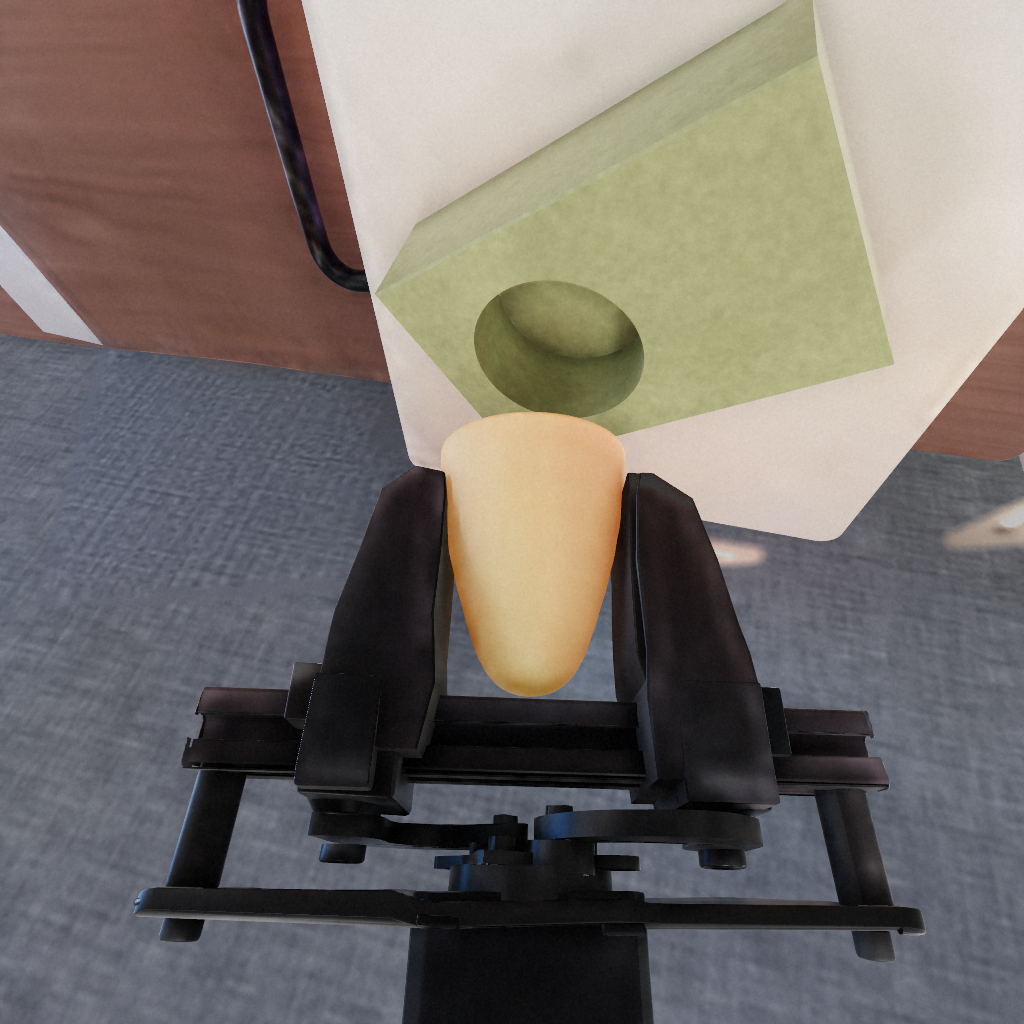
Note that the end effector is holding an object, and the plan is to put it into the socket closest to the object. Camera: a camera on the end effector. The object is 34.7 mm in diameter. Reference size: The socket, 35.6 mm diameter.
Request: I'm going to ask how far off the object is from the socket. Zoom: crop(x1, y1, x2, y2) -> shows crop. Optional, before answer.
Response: crop(180, 130, 810, 760)
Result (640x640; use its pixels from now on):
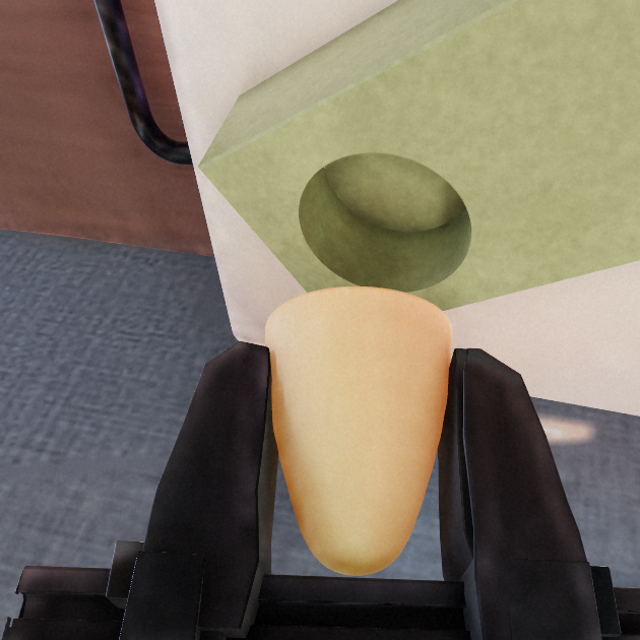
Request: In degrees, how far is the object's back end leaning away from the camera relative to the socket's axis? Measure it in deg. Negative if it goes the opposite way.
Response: 12
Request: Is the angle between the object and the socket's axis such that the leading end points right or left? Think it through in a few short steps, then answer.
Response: Leading end at (358, 330)
30 mm back along its center line: (355, 488)
If it were straight, that would be at (318, 469)
The difference has a component of 42.7 px right
At about 6.01 px/mm, that's 42.7 / 6.01 = 7.1 mm
Its back end leans asin(7.1 / 30) = 14° that way, so its leading end points left
So: left
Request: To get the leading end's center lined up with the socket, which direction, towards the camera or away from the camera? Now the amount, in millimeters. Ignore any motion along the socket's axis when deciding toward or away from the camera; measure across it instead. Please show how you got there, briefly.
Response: Leading end at (358, 330), socket at (382, 230)
Gap along the axis ≈ 23.5 mm
Pushed straight in, it lands at (382, 245)
Its miss has a component of 15.0 px away from the camera
Scale that way ≈ 3.68 px/mm
Offset = 15.0 / 3.68 = 4.1 mm
So: 4.1 mm towards
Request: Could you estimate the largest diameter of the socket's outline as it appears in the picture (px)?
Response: 176
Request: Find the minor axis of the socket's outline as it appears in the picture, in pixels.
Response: 135
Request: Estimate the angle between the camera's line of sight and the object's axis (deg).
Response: 64
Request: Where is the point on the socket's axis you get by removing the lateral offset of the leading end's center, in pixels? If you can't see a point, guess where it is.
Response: (357, 315)
